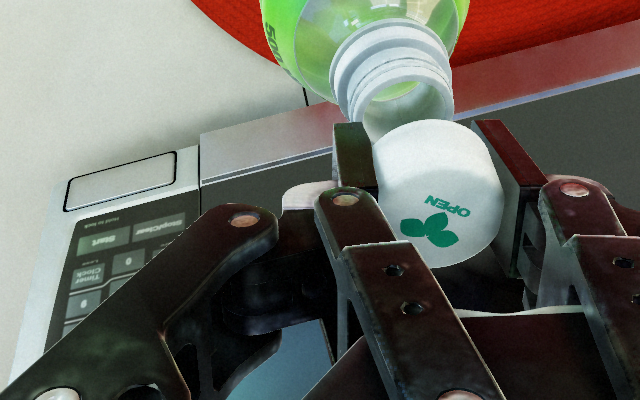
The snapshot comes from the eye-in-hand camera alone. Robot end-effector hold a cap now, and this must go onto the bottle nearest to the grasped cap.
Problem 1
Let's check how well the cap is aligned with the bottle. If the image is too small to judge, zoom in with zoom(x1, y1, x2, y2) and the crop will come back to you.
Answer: zoom(290, 0, 580, 290)
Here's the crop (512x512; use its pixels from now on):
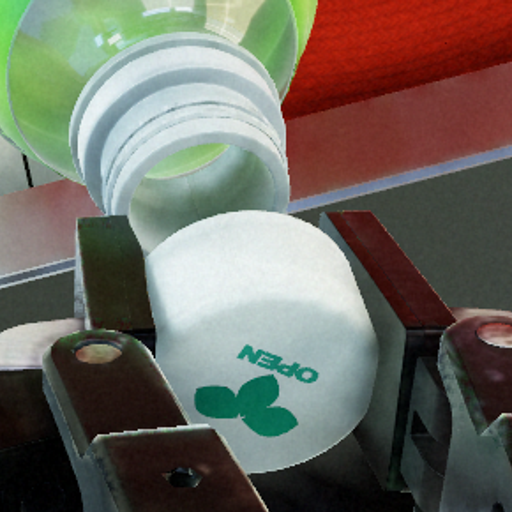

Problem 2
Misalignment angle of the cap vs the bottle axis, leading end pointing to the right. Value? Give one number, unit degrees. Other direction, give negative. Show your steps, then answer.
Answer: Leading end at (237, 303)
10 mm back along its center line: (250, 352)
If it were straight, that would be at (255, 356)
The difference has a component of 3.9 px to the left
At about 8.18 px/mm, that's 3.9 / 8.18 = 0.5 mm
Its rear end leans asin(0.5 / 10) = 3° that way, so its leading end points to the right
Final answer: 3

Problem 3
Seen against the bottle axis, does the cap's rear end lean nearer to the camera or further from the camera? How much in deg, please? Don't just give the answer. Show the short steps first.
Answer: If it were straight, the cap would be seen about 44° from end-on
It's seen about 39° from end-on
Its rear end leans 44 - 39 = 5° nearer to the camera, so its leading end points further from the camera
Final answer: 5° nearer

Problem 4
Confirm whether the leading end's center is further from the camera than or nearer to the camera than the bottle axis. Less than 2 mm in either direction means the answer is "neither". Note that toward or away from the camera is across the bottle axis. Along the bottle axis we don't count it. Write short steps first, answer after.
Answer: Leading end at (237, 303), bottle at (202, 207)
Gap along the axis ≈ 21.0 mm
Pushed straight on, it lands at (203, 206)
Its miss has a component of 0.6 px nearer to the camera
Scale that way ≈ 5.48 px/mm
Offset = 0.6 / 5.48 = 0.1 mm
Final answer: neither
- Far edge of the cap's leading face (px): (264, 384)
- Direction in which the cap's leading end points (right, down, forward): [-0.05, -0.63, 0.77]
